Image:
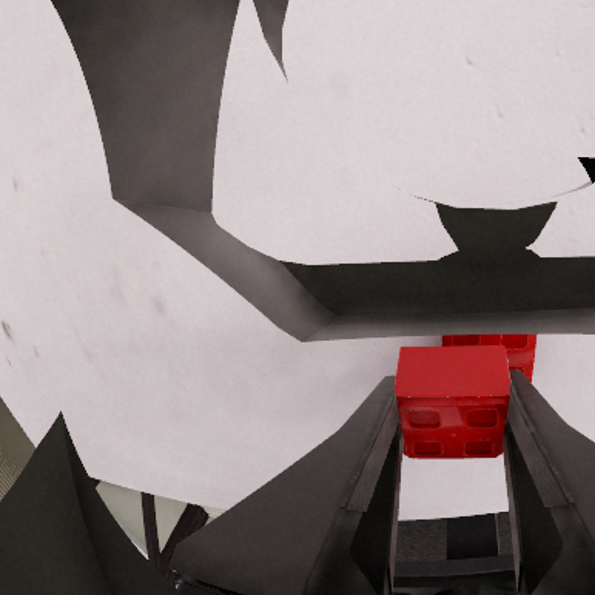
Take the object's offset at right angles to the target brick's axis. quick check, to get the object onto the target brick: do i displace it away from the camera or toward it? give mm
toward the camera, 3.5 mm
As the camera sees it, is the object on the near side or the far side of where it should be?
the far side
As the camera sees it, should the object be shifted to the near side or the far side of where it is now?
the near side
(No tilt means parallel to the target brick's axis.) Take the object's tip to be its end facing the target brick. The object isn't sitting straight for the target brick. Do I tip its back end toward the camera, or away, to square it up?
Toward
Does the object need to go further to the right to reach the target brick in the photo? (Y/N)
Y
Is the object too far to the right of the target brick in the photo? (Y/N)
N
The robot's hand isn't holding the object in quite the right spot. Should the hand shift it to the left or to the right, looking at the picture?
It should shift it to the right.
